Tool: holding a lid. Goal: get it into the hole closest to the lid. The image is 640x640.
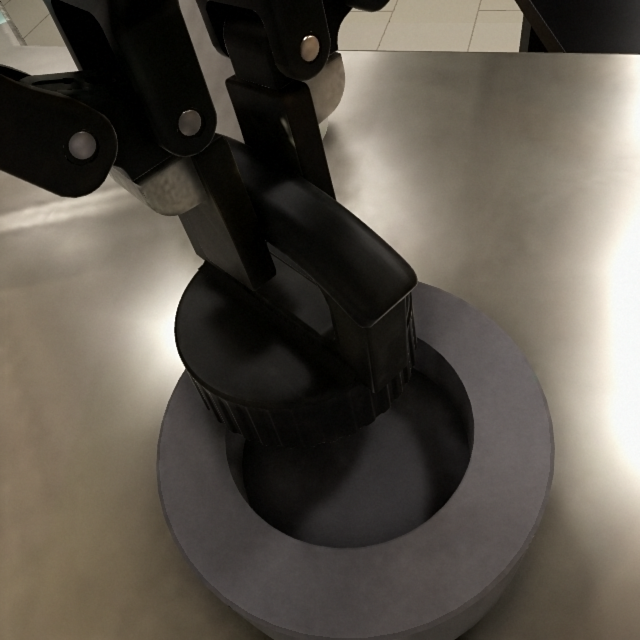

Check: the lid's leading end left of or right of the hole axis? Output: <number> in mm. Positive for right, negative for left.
-6.4
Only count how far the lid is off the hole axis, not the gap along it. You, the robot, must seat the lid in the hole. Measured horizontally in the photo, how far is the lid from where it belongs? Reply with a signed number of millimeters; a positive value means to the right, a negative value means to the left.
-6.4 mm
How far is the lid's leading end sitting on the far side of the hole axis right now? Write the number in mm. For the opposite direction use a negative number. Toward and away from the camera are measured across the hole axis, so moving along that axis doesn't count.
27.4
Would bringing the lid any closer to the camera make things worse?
No
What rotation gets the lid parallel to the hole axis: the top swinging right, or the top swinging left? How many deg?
0°
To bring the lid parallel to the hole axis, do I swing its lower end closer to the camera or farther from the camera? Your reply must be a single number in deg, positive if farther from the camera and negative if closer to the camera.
1
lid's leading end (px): (303, 347)
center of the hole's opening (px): (346, 421)
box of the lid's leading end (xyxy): [195, 265, 416, 448]
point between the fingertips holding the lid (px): (271, 240)
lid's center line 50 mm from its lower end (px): (269, 229)
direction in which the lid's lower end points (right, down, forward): [0.15, 0.61, 0.78]
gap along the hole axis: 1.9 mm
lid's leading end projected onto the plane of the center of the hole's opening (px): (304, 350)
